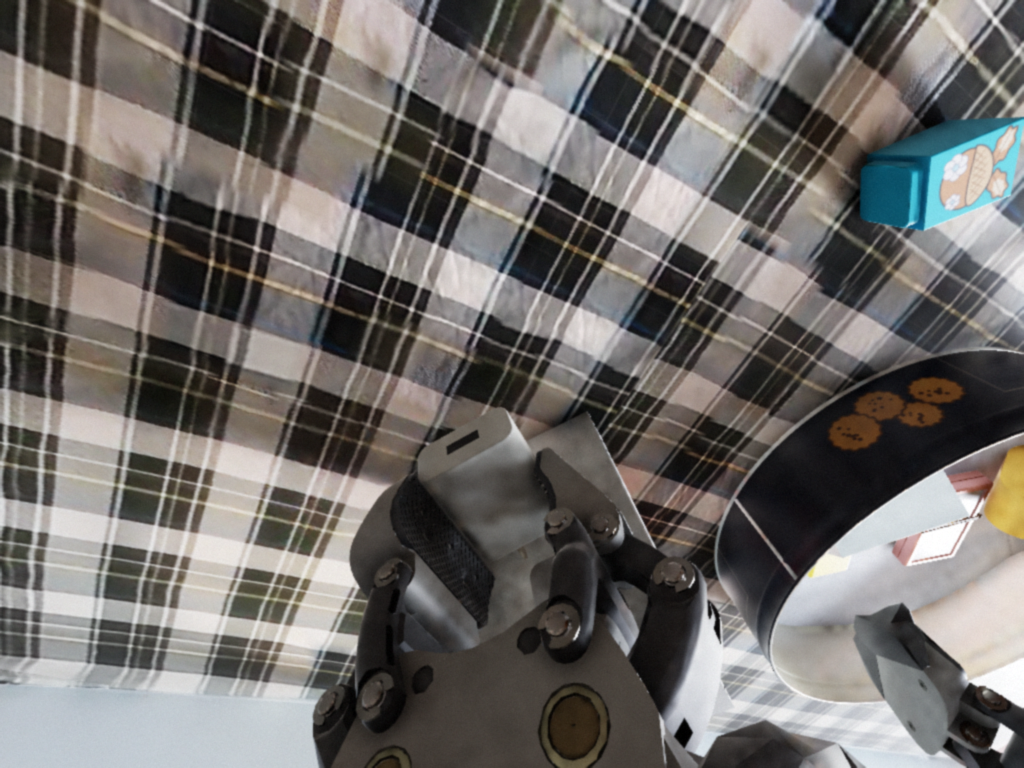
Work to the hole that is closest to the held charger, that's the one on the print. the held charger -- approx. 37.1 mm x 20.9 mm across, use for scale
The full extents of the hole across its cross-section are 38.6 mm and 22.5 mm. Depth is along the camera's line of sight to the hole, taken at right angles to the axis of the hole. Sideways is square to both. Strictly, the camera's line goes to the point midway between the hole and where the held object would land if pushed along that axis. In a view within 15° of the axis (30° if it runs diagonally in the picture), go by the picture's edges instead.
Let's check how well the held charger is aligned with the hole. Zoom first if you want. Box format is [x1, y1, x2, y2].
[450, 380, 760, 690]
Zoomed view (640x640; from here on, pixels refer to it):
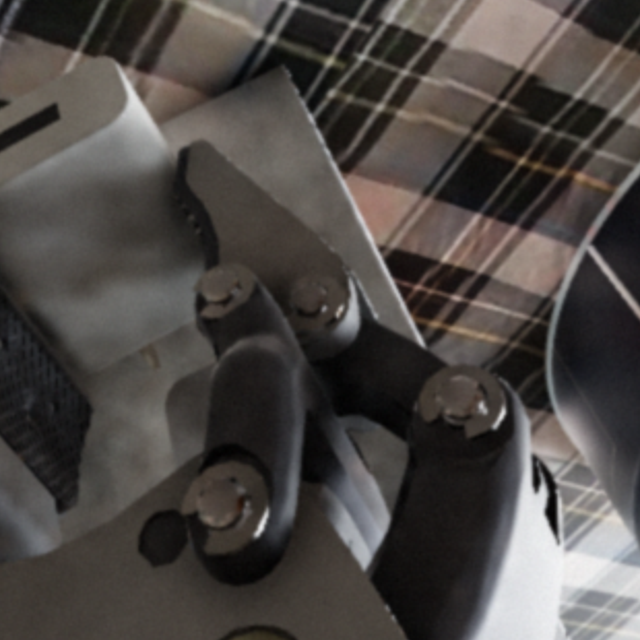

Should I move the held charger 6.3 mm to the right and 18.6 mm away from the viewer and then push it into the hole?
Not yet. That move goes the wrong way. Turn the held charger 5 degrees clockwise, as seen from its rear end. Move the held charger 6.3 mm to the right and 18.6 mm toward the viewer. Then slide it straight in.

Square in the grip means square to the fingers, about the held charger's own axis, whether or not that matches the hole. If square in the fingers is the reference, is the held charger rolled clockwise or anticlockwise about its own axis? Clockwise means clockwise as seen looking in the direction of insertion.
Anticlockwise

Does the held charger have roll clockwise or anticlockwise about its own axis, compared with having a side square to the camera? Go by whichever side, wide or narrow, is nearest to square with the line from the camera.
Clockwise
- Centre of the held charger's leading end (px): [183, 346]
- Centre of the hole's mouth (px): [260, 396]
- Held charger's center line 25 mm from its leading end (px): [128, 269]
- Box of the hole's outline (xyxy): [161, 308, 375, 492]

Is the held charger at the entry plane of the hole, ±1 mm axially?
No
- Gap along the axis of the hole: 3.1 mm
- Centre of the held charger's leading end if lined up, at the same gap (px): [254, 387]
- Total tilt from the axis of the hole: 1 degree
